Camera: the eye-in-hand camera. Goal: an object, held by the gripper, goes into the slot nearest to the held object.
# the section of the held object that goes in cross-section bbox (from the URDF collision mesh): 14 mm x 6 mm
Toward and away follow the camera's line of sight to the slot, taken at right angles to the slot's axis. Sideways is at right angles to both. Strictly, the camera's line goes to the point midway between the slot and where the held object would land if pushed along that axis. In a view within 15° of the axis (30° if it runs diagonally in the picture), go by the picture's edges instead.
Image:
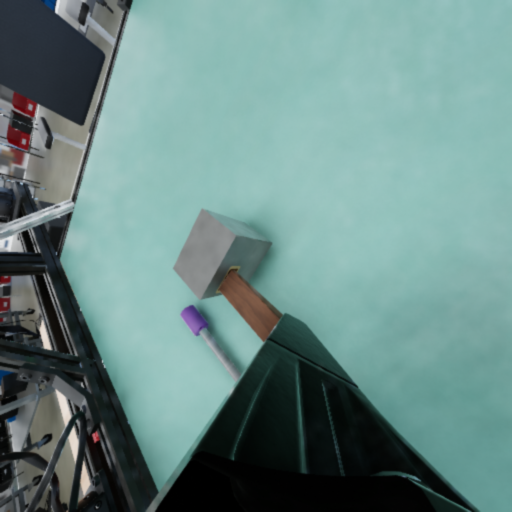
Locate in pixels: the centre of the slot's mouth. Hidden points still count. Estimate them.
[228, 279]
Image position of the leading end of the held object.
[226, 279]
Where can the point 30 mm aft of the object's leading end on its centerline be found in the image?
[264, 318]
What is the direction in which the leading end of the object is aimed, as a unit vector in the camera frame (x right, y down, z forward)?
[-0.69, -0.57, 0.45]
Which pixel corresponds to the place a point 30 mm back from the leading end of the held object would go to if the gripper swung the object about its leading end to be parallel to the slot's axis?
[265, 317]
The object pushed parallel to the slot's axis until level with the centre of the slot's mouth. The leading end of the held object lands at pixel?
[224, 277]
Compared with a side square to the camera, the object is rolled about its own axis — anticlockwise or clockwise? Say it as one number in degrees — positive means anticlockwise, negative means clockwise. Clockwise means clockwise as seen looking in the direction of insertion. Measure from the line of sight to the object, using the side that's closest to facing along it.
+24
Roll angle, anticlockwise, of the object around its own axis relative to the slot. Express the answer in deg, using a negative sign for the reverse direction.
-6
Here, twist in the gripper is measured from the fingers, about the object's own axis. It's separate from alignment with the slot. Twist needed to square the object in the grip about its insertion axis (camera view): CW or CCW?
CCW
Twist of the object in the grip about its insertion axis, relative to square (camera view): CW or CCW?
CW
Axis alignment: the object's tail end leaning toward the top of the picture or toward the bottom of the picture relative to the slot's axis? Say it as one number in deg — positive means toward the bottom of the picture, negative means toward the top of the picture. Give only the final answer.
+1
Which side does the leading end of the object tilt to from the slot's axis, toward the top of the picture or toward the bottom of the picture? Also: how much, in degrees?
up, 1°
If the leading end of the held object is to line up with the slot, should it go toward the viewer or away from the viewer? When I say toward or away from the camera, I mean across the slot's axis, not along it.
away
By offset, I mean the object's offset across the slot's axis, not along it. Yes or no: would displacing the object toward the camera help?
No
